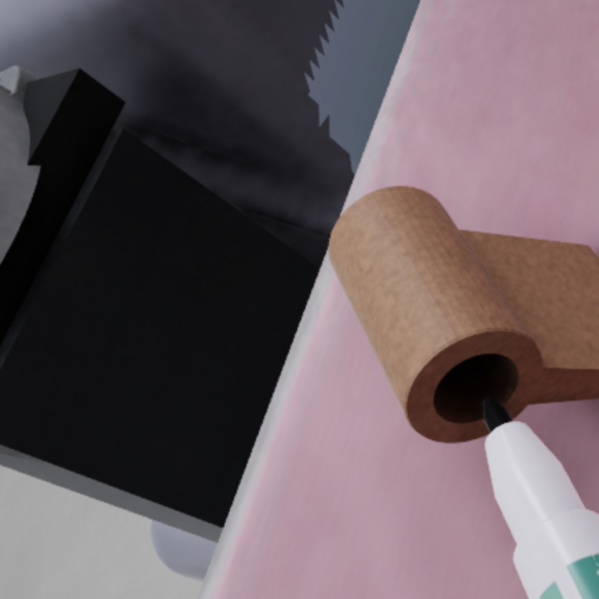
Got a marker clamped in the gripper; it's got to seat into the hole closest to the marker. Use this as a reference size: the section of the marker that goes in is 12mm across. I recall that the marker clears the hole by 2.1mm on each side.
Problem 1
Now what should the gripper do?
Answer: Swing the marker's back end 3° right, pivoting on its leading end. Then slide it straight in.

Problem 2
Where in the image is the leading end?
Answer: [488, 400]

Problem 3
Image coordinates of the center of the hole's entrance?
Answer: [476, 389]

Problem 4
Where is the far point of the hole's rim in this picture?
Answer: [491, 414]

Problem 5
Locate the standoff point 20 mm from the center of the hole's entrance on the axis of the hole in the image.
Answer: [523, 470]

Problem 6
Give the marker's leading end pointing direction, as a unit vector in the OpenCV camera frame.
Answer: [-0.38, -0.67, 0.64]

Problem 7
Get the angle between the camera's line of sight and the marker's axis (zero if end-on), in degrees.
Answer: 51

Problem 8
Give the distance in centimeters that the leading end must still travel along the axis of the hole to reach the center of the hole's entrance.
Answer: 0.23 cm

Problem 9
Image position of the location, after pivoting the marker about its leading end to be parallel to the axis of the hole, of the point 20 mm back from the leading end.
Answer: [536, 482]

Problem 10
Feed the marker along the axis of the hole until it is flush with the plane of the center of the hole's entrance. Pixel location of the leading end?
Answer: [483, 391]

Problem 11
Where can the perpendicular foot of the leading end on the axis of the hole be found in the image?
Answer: [481, 397]
